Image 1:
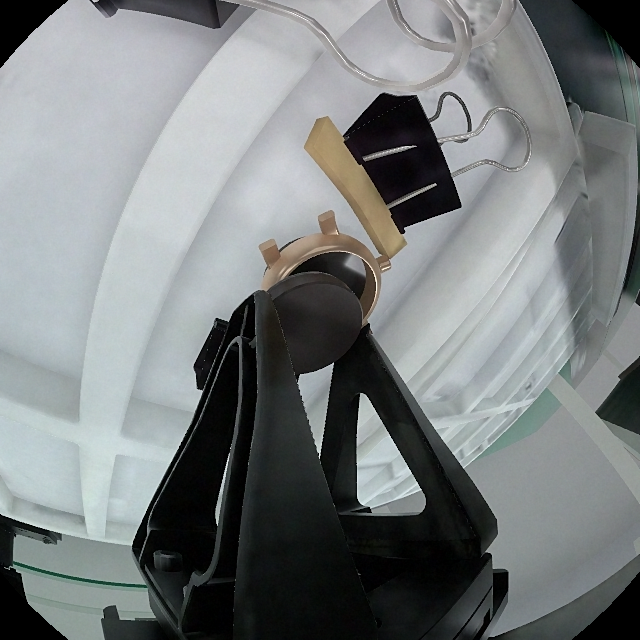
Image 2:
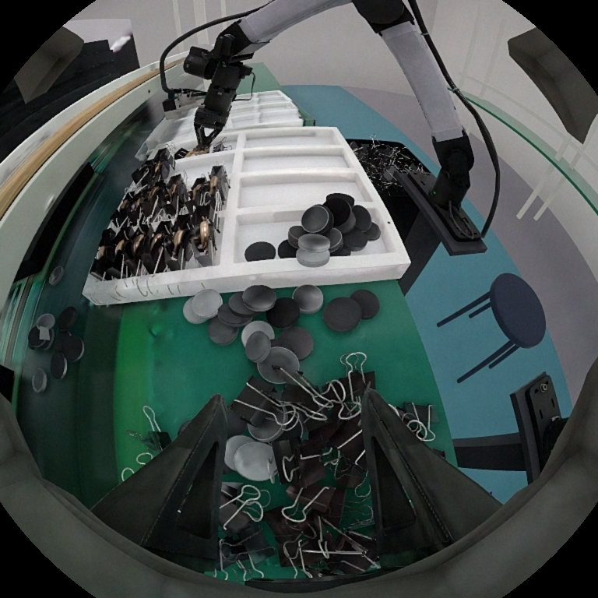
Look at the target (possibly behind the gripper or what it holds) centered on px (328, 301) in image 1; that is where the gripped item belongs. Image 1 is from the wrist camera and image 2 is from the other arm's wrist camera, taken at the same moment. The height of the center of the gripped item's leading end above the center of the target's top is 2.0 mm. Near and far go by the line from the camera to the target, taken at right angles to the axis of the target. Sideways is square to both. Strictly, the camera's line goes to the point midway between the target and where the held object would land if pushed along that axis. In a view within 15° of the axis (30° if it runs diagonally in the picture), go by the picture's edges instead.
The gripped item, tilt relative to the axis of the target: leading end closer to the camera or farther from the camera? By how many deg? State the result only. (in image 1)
0°
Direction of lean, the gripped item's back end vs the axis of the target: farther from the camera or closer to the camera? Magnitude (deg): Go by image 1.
0°
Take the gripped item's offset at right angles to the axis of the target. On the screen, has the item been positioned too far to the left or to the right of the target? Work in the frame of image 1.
It has been positioned too far to the left.
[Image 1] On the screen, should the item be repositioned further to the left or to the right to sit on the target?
It should be repositioned further to the right.
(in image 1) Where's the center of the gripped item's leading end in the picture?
[303, 320]
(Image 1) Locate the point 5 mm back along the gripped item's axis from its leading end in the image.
[308, 330]
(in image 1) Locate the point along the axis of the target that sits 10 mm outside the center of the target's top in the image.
[341, 319]
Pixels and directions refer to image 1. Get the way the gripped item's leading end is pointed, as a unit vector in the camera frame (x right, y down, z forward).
[-0.35, -0.58, 0.74]
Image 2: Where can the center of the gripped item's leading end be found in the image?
[203, 147]
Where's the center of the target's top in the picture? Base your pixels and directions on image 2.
[200, 148]
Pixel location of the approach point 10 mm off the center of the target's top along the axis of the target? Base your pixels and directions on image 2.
[200, 144]
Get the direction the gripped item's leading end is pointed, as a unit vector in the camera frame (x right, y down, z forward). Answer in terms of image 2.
[-0.02, 0.50, 0.87]
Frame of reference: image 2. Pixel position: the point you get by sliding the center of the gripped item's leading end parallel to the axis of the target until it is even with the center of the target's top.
[203, 148]
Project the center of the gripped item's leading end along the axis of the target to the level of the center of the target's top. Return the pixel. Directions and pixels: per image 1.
[301, 316]
